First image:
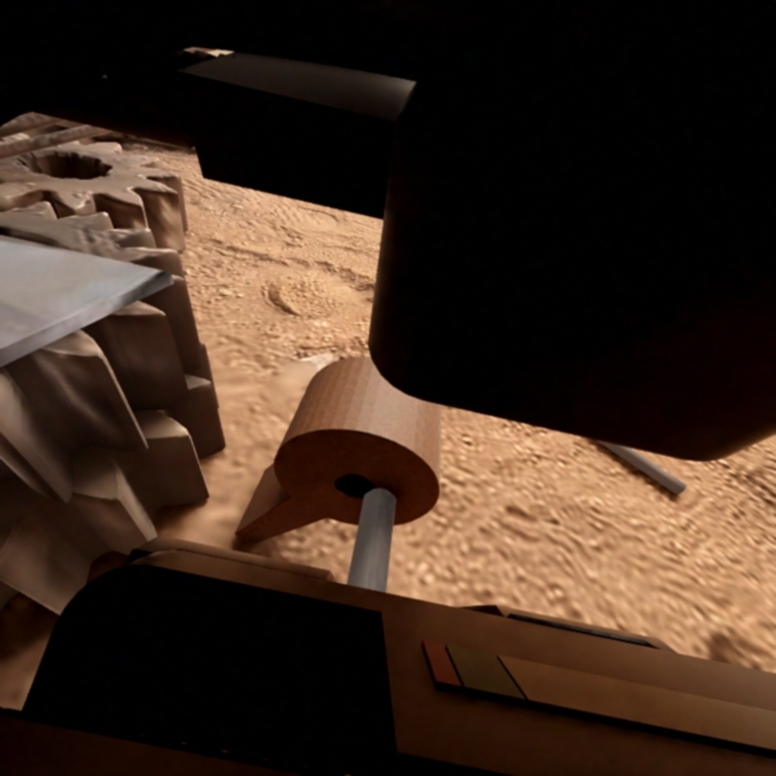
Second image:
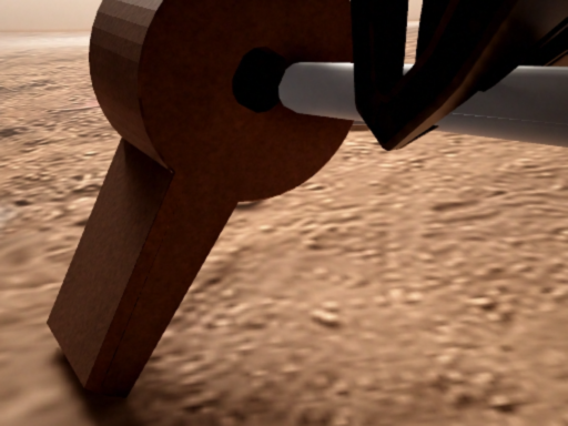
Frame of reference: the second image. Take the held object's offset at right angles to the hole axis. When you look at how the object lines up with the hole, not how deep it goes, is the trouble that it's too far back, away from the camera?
Yes
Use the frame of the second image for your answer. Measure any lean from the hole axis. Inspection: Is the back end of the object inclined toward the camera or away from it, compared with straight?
The back end is inclined 4° toward the camera.
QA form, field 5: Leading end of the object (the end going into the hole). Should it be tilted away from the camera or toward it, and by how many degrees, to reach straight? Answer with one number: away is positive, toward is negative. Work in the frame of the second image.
-4°
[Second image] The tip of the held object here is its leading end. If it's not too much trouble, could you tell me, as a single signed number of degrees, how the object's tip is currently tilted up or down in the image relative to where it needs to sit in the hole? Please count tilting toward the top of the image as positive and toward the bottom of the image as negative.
-7°
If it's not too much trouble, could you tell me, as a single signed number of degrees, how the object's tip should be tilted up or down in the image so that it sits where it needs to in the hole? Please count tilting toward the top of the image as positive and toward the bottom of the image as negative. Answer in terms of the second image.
+7°
